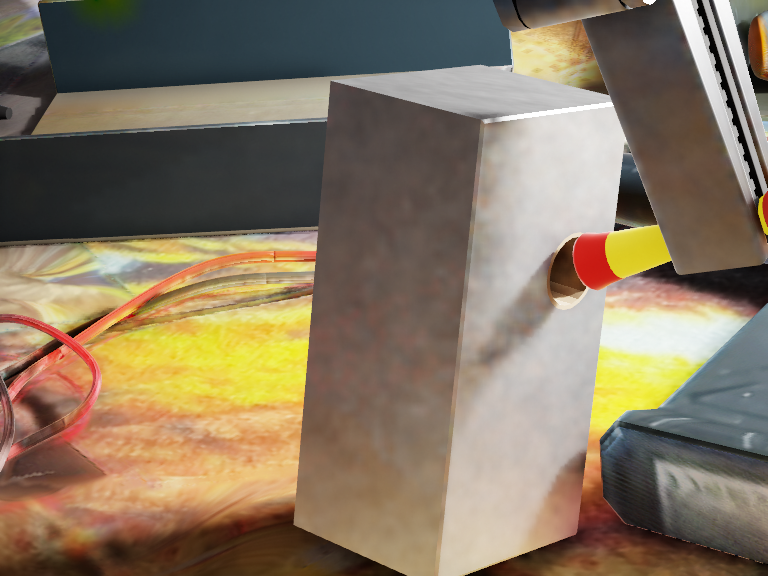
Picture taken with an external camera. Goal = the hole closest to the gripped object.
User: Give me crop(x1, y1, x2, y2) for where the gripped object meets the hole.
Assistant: crop(520, 160, 700, 340)
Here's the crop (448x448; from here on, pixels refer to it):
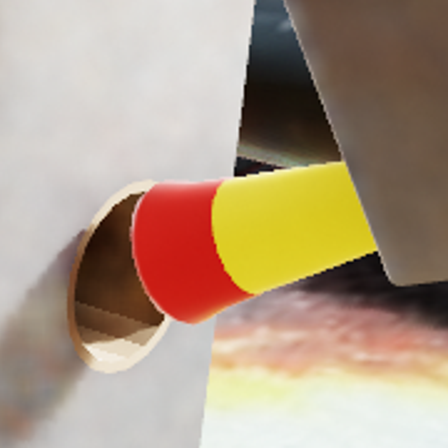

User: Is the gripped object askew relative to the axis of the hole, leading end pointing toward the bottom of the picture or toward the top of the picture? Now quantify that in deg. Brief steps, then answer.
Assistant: Leading end at (162, 257)
10 mm back along its center line: (253, 233)
If it were straight, that would be at (249, 283)
The difference has a component of 49.3 px toward the top of the picture
At about 11.01 px/mm, that's 49.3 / 11.01 = 4.5 mm
Its back end leans asin(4.5 / 10) = 27° that way, so its leading end points toward the bottom of the picture
=> 27 degrees down

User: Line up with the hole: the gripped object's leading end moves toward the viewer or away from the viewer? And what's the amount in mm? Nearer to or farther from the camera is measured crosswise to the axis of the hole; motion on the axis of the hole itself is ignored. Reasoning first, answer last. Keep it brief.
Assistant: Leading end at (162, 257), hole at (129, 276)
Gap along the axis ≈ 4.5 mm
Pushed straight in, it lands at (123, 245)
Its miss has a component of 14.3 px toward the viewer
Scale that way ≈ 6.17 px/mm
Offset = 14.3 / 6.17 = 2.3 mm
=> 2.3 mm away

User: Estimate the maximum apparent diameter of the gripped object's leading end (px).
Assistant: 142

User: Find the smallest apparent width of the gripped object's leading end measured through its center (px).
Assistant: 74

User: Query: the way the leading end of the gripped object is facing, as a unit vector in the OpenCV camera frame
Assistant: [-0.77, 0.21, 0.60]
